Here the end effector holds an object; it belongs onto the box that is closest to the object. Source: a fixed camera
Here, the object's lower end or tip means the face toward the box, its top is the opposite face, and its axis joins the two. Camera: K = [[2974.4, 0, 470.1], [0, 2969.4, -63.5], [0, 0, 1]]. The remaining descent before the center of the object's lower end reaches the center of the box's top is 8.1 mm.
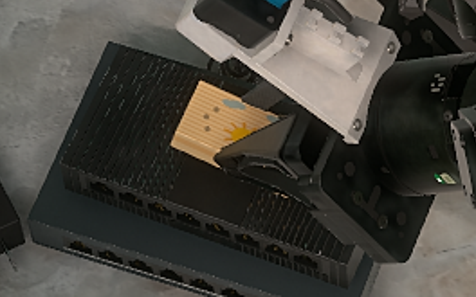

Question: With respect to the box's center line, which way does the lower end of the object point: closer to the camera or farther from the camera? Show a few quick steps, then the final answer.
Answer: Lower end at [240, 146]
10 mm back along its center line: [244, 137]
If it were straight, that would be at [239, 135]
The difference has a component of 2.2 px closer to the camera
At about 1.96 px/mm, that's 2.2 / 1.96 = 1.1 mm
Its top leans asin(1.1 / 10) = 6° that way, so its lower end points farther from the camera
Answer: Farther
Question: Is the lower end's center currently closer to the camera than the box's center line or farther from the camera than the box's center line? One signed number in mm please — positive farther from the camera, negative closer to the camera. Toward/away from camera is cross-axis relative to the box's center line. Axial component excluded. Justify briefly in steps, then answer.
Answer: Lower end at [240, 146], box at [231, 152]
Gap along the axis ≈ 8.1 mm
Pushed straight on, it lands at [241, 154]
Its miss has a component of 3.5 px closer to the camera
Scale that way ≈ 1.94 px/mm
Offset = 3.5 / 1.94 = 1.8 mm
Answer: -1.8
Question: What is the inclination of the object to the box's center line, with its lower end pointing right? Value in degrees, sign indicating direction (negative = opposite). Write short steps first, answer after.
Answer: Lower end at [240, 146]
10 mm back along its center line: [244, 137]
If it were straight, that would be at [239, 135]
The difference has a component of 4.6 px right
At about 2.23 px/mm, that's 4.6 / 2.23 = 2.1 mm
Its top leans asin(2.1 / 10) = 12° that way, so its lower end points left
Answer: -12
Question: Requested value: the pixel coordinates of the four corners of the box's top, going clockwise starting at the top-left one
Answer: [120, 43], [402, 141], [347, 266], [58, 163]
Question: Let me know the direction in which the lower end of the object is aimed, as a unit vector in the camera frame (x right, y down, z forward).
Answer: [-0.24, 0.44, 0.87]
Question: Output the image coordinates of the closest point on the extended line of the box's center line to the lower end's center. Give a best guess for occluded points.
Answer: [230, 143]
